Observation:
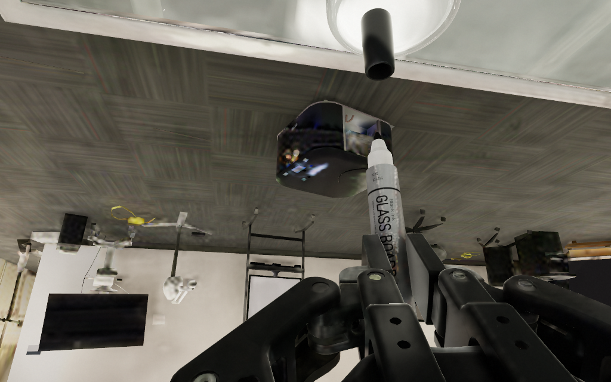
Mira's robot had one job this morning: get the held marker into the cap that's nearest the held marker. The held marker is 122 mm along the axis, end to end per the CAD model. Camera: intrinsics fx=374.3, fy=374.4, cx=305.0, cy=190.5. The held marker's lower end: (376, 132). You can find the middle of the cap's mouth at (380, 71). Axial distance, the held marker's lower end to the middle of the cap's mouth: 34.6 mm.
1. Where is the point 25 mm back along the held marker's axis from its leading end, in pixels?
(381, 173)
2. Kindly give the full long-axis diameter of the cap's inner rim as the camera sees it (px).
25
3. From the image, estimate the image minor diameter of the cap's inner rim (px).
16
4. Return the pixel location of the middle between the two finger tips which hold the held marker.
(391, 253)
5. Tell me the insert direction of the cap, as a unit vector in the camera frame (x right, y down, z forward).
[0.01, -0.93, 0.37]
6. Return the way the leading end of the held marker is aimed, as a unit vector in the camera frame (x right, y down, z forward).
[-0.01, -0.89, 0.46]
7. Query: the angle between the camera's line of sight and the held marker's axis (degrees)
55
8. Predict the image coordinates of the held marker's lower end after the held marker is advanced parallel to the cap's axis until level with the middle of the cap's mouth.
(373, 79)
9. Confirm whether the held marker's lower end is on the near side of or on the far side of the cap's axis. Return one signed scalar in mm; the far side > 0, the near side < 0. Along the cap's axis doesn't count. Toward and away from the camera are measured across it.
6
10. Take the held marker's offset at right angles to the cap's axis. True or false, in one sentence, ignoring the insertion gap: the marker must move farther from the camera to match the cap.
False, it must not move farther from the camera.
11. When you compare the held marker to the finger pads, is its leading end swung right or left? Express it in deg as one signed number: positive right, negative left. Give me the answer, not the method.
0
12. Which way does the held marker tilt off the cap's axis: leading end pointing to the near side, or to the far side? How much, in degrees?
5 degrees to the far side
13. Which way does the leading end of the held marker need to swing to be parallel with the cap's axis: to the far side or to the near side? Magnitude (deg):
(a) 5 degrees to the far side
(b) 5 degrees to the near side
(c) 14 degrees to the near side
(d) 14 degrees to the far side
b
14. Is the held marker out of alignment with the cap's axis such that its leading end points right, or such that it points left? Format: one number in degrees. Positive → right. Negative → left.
-2
